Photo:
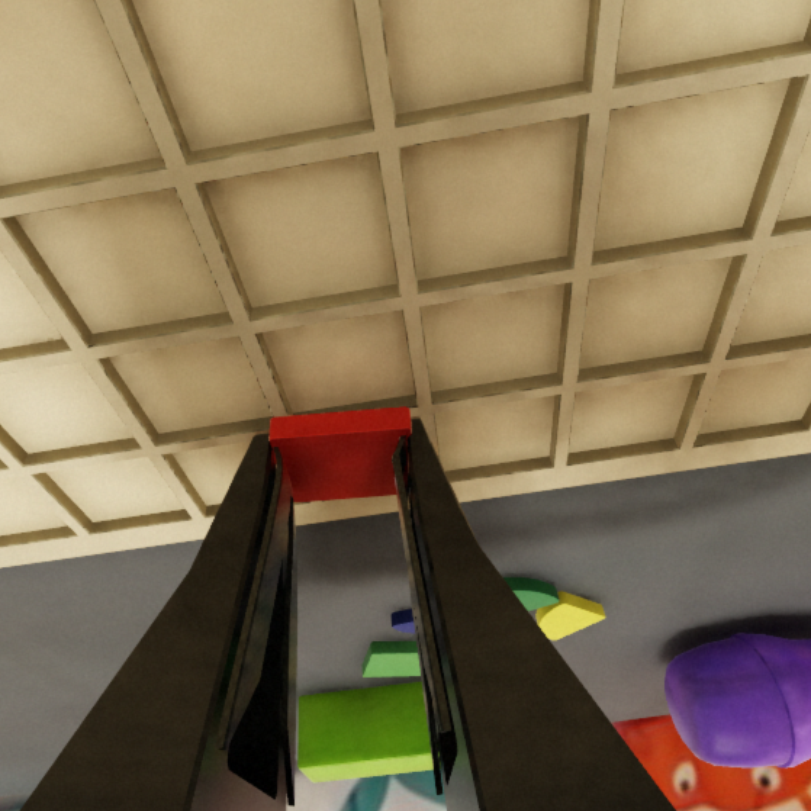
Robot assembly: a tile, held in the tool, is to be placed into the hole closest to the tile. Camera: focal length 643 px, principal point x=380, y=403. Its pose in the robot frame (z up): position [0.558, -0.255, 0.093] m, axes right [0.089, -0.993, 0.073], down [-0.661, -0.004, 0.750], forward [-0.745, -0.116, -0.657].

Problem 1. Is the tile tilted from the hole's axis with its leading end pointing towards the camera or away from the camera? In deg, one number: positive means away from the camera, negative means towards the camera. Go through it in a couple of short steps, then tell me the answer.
If it were straight, the tile would be seen about 53° from end-on
It's seen about 59° from end-on
Its tail end leans 59 - 53 = 6° away from the camera, so its leading end points towards the camera
Final answer: -6
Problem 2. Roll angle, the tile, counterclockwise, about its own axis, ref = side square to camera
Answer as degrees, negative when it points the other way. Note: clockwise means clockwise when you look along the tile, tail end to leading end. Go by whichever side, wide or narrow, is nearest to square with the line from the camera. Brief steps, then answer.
Across its leading end, its midline runs from x=282, y=452 to x=411, y=442
Square to the camera, that would run from x=281, y=449 to x=411, y=445
So it's rolled about 5° counterclockwise
Final answer: 5
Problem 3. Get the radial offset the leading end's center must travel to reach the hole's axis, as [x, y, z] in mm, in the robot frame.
[10.2, 0.9, 0.0]
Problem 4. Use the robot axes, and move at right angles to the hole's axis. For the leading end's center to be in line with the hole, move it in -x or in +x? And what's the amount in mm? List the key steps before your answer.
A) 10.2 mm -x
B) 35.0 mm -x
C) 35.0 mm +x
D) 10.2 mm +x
Move right ≈ -0.1 mm, along [0.08, -1.00, 0.00]
Move away from the camera ≈ -10.2 mm, along [-1.00, -0.08, 0.00]
x: -0.1 × 0.08 + -10.2 × -1.0 = 10.2 mm
Final answer: D
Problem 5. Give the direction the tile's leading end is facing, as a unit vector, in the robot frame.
[0.11, -0.01, -0.99]
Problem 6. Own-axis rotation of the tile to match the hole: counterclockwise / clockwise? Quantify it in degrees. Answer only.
Counterclockwise, 4°
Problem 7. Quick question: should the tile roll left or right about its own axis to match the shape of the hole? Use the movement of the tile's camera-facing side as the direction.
Left
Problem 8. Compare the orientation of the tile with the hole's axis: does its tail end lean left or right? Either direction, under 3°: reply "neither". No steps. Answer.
neither
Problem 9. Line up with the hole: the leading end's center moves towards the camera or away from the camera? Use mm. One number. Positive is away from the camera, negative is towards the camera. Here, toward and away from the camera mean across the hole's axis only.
-10.2
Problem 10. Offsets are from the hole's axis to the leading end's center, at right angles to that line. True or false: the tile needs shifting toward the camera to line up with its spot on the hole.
True
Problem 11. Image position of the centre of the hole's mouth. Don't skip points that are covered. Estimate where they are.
x=342, y=372
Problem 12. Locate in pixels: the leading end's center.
x=346, y=447
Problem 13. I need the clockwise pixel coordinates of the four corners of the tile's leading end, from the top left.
x=269, y=416, x=409, y=404, x=412, y=473, x=293, y=482
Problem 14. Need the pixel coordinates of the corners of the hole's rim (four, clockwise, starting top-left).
x=255, y=333, x=402, y=310, x=417, y=406, x=292, y=425
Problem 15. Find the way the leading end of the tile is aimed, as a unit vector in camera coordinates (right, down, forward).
[-0.05, -0.82, 0.58]
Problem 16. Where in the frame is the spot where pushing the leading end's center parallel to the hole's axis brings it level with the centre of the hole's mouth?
x=344, y=407
